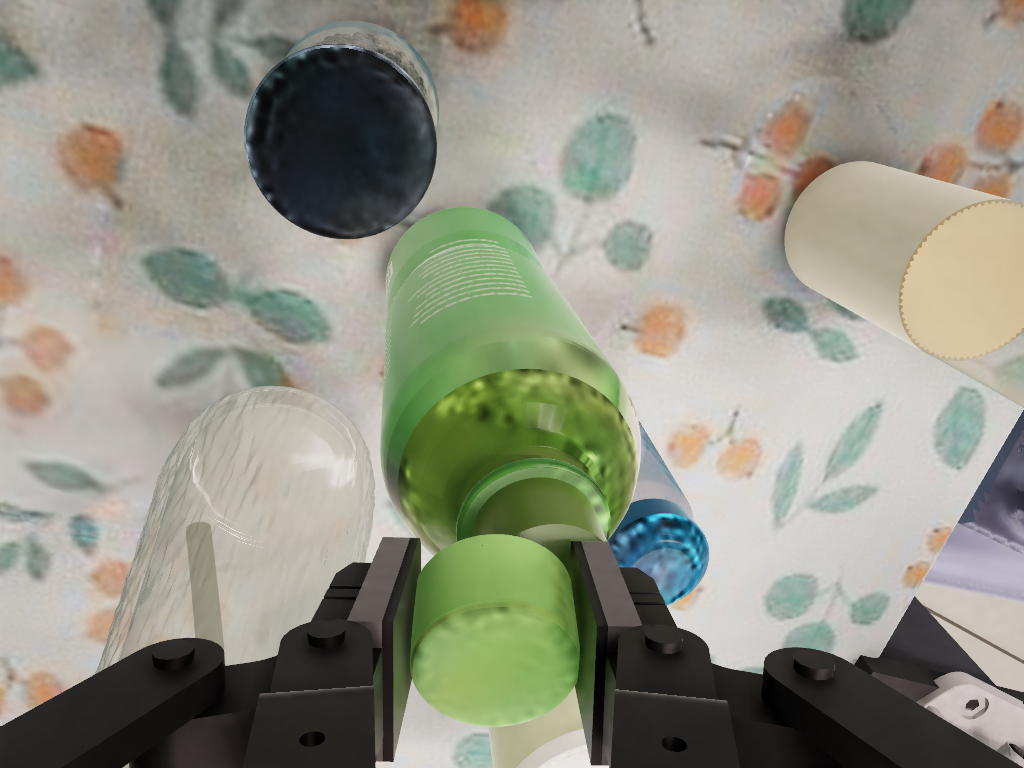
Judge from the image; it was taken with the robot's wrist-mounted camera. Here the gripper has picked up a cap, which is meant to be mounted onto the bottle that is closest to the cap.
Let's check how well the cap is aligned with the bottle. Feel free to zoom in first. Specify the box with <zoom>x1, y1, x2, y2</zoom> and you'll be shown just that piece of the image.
<zoom>350, 358, 760, 768</zoom>
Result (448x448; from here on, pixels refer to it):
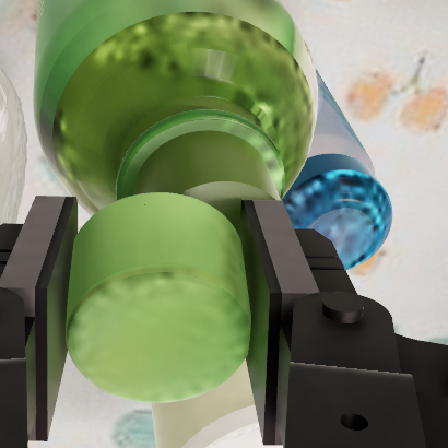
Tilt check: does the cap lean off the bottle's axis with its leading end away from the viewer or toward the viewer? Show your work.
If it were straight, the cap would be seen about 38° from end-on
It's seen about 43° from end-on
Its rear end leans 43 - 38 = 5° away from the viewer, so its leading end points toward the viewer
Answer: Toward
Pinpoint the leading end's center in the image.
[157, 260]
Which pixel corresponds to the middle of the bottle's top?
[217, 246]
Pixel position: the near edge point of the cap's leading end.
[139, 193]
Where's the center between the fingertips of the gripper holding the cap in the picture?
[158, 267]
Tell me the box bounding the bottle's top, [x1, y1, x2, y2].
[142, 181, 291, 306]
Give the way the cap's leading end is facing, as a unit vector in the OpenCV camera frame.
[-0.04, -0.48, 0.88]
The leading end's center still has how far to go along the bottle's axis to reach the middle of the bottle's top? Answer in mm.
1.8 mm
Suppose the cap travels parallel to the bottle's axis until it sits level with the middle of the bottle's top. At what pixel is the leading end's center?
[155, 253]
